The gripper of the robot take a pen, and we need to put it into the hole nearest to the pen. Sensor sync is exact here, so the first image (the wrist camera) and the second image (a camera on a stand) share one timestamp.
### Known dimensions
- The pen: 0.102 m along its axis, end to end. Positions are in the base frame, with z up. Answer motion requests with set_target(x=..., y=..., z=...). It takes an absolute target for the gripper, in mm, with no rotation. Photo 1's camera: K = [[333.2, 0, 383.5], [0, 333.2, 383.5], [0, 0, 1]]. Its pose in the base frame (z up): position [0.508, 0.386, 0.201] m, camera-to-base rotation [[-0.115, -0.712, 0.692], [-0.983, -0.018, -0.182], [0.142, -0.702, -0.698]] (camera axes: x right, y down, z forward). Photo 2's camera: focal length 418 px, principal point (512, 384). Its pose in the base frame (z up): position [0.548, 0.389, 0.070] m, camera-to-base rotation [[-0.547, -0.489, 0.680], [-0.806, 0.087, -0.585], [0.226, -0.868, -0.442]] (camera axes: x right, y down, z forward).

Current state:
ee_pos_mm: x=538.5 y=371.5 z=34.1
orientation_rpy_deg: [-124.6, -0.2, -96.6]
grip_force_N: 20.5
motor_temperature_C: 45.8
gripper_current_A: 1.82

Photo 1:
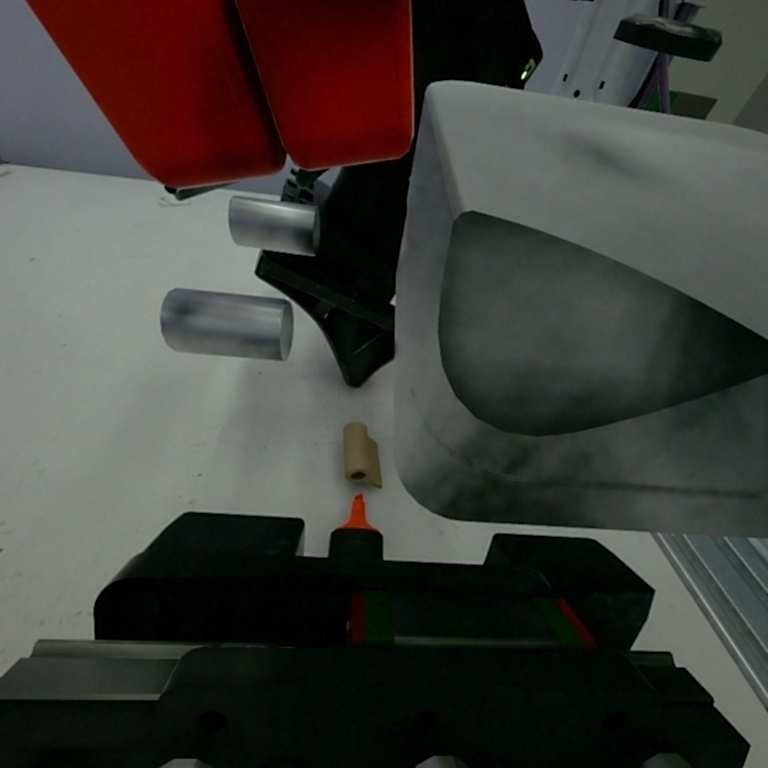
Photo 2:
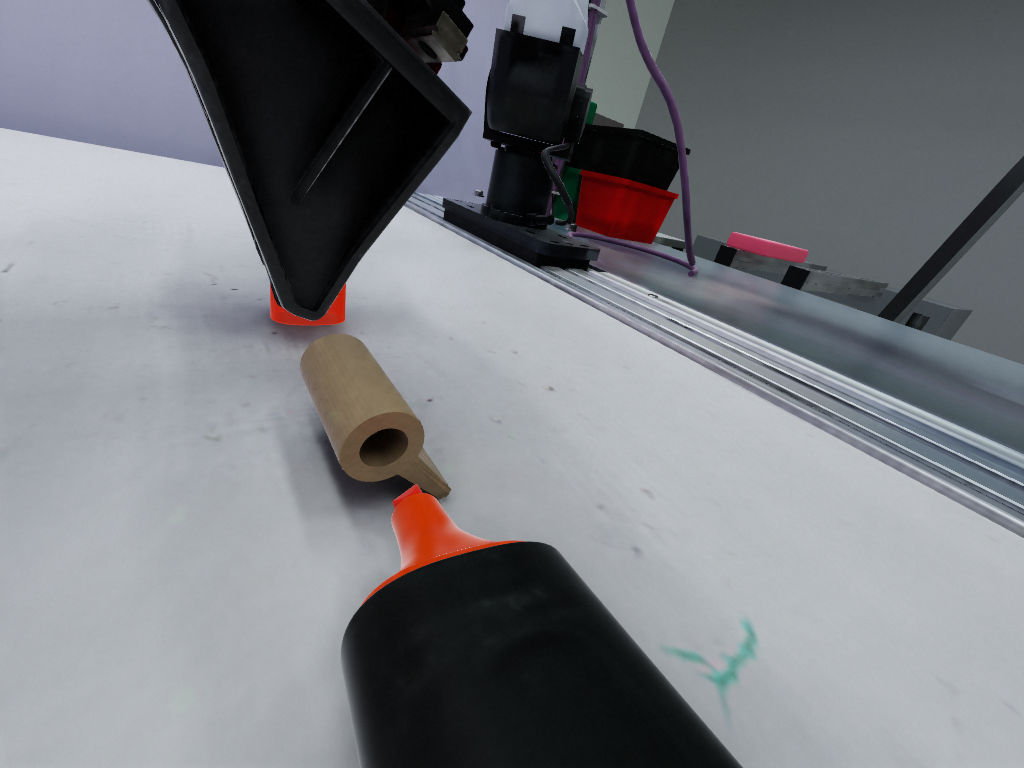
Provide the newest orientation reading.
[-124.6, -0.2, -96.6]
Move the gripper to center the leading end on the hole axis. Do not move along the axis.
set_target(x=538.5, y=371.6, z=35.8)
